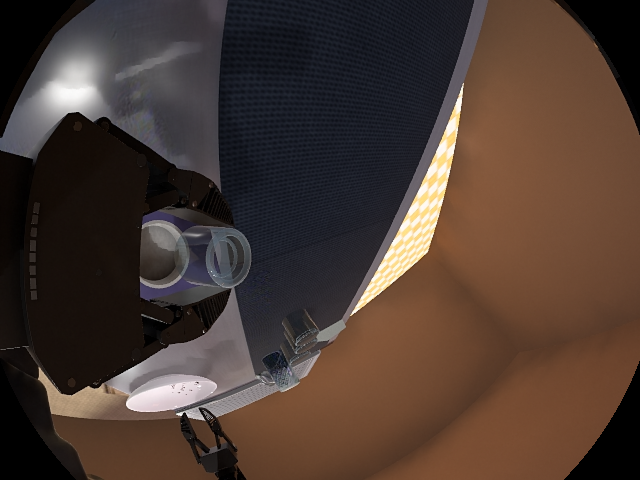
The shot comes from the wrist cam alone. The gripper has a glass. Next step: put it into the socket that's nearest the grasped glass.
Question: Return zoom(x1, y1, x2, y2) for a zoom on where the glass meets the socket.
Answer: zoom(120, 180, 310, 370)
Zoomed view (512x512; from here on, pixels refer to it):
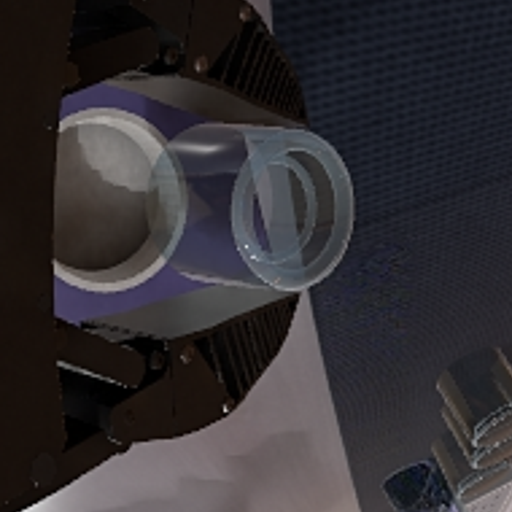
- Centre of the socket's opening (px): [105, 200]
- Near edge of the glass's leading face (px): [146, 191]
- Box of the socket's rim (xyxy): [28, 116, 179, 282]
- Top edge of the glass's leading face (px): [224, 124]
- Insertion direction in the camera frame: [-0.77, 0.01, 0.64]
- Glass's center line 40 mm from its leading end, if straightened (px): [266, 208]
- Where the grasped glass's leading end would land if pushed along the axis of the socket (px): [202, 201]
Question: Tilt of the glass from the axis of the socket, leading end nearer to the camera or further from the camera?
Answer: Nearer
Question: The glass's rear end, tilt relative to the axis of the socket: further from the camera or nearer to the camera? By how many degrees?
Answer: Further, 13.2°
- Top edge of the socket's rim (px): [118, 118]
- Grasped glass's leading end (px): [213, 202]
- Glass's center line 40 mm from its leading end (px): [294, 210]
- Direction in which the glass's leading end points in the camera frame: [-0.89, -0.01, 0.45]
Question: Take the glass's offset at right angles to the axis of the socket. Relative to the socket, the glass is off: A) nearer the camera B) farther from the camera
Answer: B
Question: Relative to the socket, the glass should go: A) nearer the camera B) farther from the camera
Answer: A
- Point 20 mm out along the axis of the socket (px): [118, 203]
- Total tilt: 13.3°
